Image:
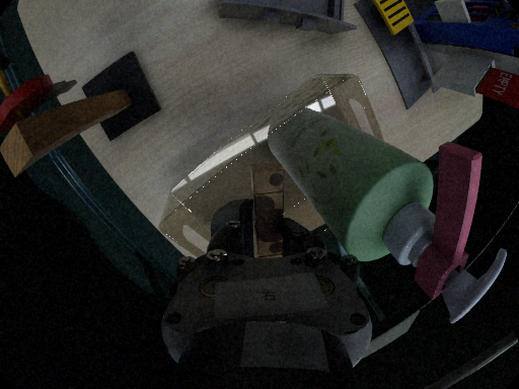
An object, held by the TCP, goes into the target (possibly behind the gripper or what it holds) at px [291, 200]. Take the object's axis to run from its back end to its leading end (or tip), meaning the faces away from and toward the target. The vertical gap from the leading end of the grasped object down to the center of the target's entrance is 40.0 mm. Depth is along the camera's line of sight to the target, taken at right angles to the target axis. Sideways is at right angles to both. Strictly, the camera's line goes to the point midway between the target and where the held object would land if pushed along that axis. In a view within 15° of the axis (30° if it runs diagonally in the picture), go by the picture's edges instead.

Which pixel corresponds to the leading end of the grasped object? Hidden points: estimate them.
(266, 215)
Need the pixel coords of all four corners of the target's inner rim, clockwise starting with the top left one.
(157, 227), (355, 74), (393, 176), (242, 284)
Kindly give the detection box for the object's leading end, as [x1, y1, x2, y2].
[249, 161, 279, 256]
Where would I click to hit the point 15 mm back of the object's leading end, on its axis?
(269, 226)
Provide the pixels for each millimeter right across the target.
0.9
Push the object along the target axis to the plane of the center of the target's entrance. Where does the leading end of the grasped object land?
(256, 192)
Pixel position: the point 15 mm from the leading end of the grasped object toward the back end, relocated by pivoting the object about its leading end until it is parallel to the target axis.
(270, 226)
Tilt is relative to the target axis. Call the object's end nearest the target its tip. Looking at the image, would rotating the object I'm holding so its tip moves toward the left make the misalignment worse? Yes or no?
No
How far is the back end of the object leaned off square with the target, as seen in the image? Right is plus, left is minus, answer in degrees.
-3°
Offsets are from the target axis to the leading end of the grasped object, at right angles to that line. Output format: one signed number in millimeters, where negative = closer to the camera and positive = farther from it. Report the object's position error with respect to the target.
-29.9
